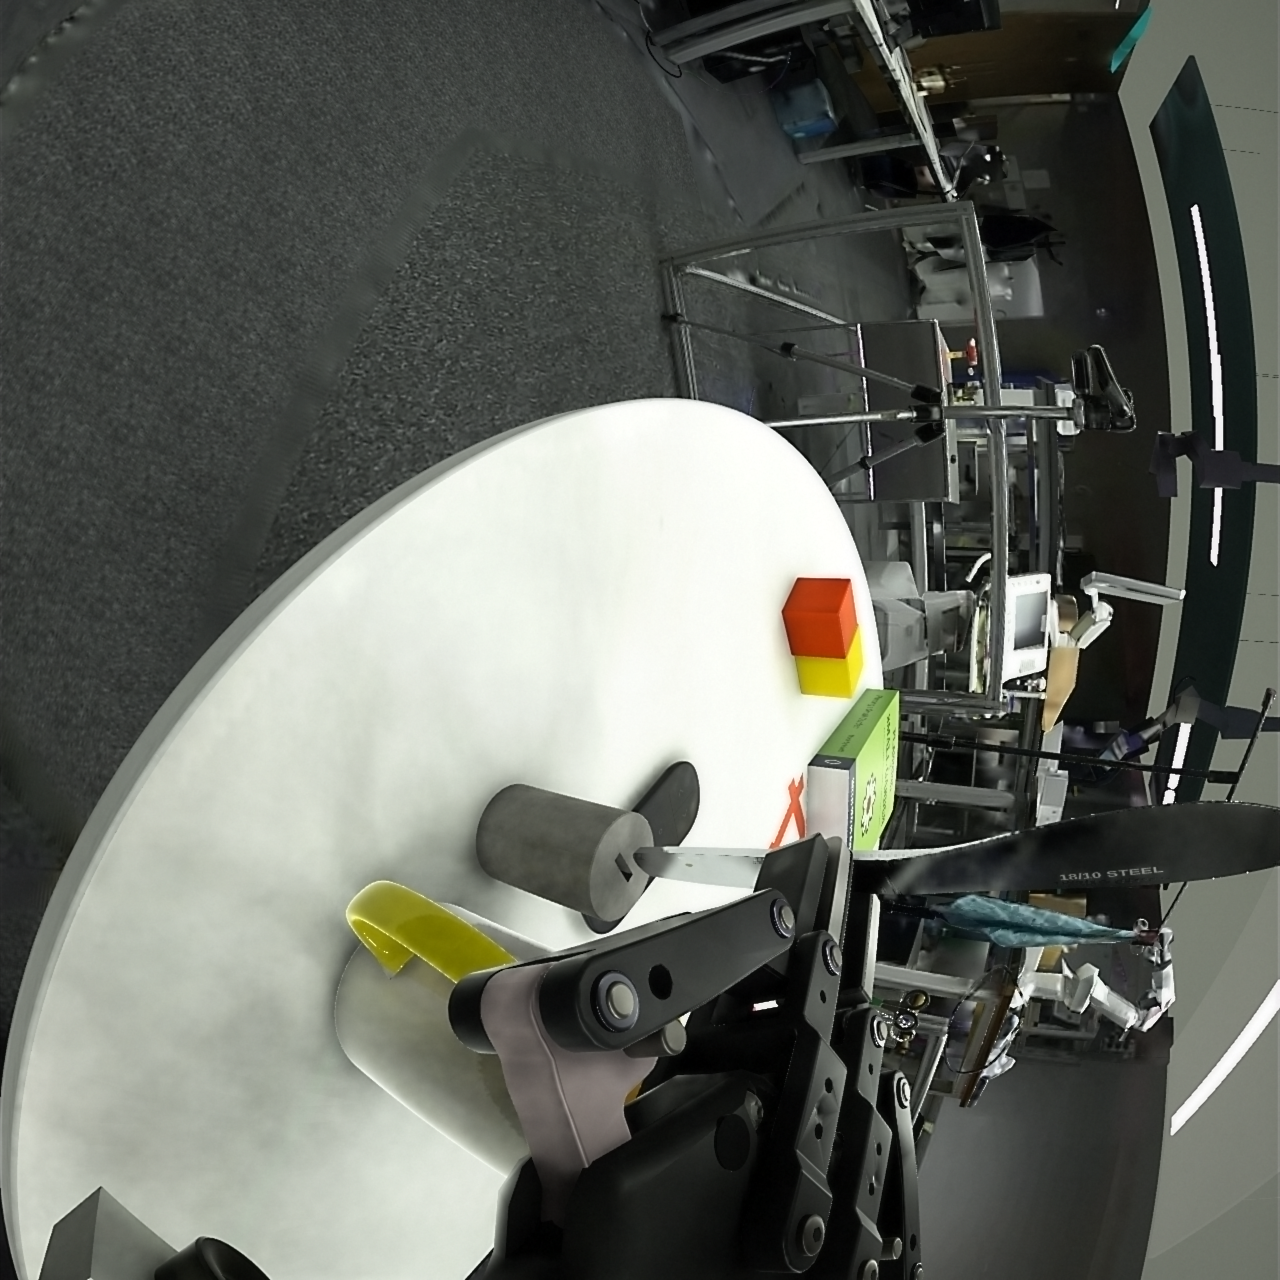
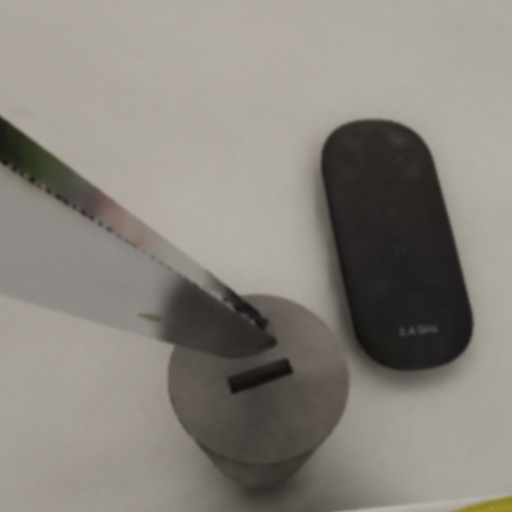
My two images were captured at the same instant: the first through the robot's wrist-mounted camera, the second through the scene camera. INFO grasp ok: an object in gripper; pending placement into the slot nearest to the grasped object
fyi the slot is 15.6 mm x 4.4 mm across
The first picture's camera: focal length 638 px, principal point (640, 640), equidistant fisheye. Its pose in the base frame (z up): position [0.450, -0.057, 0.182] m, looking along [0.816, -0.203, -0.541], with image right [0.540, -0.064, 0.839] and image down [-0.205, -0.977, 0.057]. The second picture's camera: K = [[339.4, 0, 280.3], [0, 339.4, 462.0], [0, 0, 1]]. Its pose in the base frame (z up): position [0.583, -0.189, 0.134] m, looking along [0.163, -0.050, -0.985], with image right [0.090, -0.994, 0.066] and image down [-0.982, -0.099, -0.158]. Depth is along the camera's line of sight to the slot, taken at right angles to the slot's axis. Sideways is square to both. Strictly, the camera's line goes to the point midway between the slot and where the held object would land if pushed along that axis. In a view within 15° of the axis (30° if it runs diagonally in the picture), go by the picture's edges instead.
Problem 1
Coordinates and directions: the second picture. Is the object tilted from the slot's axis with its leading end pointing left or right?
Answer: right
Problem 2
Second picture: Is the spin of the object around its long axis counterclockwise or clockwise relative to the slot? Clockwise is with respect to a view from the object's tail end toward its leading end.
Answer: clockwise
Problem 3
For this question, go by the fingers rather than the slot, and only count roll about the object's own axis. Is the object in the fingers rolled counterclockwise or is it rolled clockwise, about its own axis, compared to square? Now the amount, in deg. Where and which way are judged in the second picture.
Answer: 0°
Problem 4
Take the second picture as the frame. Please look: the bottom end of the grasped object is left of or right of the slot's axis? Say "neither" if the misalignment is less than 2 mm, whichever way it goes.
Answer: neither
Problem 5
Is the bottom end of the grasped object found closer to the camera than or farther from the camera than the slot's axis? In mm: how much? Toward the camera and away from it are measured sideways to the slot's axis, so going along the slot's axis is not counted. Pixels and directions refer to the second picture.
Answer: farther, 6 mm
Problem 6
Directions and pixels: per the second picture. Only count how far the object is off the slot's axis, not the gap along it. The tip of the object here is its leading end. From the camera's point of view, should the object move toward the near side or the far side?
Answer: Toward the near side.
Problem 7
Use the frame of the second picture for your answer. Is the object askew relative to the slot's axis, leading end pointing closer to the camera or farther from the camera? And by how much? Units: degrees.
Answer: farther, 18°
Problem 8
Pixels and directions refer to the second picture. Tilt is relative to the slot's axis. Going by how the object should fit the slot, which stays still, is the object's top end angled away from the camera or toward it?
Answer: The top end is angled 18 degrees toward the camera.
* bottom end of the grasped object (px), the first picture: (639, 861)
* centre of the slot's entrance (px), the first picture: (623, 867)
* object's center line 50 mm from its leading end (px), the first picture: (725, 866)
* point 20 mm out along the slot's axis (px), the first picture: (669, 880)
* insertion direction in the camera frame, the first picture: [-0.84, -0.06, 0.54]
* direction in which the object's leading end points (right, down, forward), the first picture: [-0.54, 0.24, 0.81]
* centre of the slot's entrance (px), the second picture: (260, 375)
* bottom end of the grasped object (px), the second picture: (258, 346)
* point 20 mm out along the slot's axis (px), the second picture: (260, 330)
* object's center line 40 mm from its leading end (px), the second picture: (125, 284)
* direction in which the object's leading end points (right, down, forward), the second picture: [0.34, -0.14, 0.93]
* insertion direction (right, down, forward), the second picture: [-0.07, 0.16, 0.99]
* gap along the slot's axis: 4 mm
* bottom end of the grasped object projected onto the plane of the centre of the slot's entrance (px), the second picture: (258, 353)
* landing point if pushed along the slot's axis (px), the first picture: (631, 859)
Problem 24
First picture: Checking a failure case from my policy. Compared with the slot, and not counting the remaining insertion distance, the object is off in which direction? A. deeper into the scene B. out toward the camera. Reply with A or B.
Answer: A
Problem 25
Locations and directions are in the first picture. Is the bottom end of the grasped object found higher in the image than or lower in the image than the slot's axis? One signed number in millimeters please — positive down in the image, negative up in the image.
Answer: -4
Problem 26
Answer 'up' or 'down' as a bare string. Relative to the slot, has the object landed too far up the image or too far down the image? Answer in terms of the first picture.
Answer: up
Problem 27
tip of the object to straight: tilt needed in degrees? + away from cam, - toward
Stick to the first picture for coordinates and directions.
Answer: -28°
